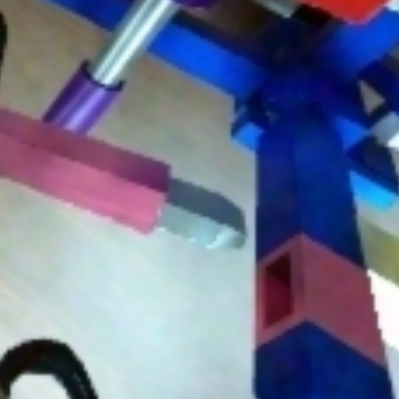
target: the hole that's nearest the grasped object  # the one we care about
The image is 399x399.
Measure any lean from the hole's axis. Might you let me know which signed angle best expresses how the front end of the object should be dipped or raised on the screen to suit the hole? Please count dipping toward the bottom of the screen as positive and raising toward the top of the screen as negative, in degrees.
+13.7°
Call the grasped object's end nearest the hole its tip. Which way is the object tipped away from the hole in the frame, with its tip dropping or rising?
rising
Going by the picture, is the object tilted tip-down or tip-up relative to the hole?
tip-up
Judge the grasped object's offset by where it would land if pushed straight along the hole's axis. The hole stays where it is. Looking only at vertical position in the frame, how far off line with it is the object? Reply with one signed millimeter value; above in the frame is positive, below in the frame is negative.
+5.9 mm
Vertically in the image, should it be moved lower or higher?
Lower
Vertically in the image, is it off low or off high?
High
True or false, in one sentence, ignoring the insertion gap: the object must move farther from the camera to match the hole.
True, it must move farther from the camera.
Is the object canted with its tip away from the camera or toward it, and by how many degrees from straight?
Tip toward the camera, 6.8°
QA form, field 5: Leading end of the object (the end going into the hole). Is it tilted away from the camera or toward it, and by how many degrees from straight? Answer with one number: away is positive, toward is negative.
-6.8°
